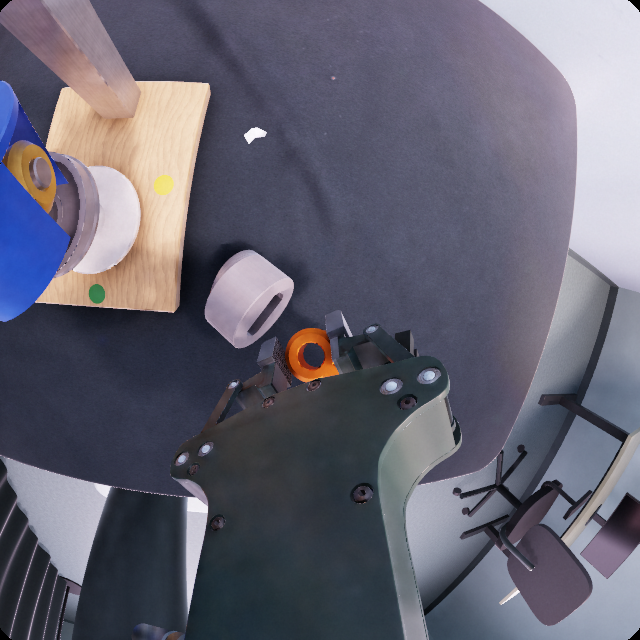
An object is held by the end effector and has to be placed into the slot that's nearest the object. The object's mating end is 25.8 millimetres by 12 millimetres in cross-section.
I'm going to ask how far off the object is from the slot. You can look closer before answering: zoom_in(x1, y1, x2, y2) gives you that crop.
zoom_in(230, 250, 360, 380)
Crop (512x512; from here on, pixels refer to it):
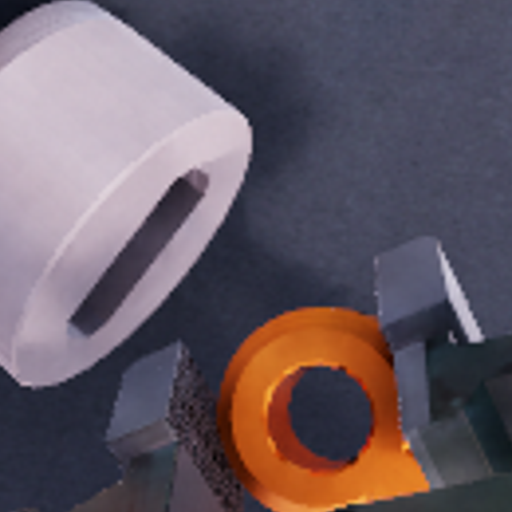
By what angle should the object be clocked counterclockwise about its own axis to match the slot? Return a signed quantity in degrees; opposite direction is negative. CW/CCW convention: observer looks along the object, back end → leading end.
-3
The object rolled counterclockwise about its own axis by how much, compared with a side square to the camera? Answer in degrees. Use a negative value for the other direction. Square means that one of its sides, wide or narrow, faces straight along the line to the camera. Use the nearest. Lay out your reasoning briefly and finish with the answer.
Across its leading end, its midline runs from (217, 387) to (275, 309)
Square to the camera, that would run from (215, 387) to (277, 310)
So it's rolled about 11° counterclockwise
=> 11
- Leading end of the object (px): (246, 348)
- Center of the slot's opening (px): (138, 255)
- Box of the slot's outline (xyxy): [65, 168, 211, 338]
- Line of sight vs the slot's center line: 71°
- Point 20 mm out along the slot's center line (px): (256, 353)
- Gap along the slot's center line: 19.0 mm
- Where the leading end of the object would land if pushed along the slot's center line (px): (134, 254)
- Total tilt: 1°
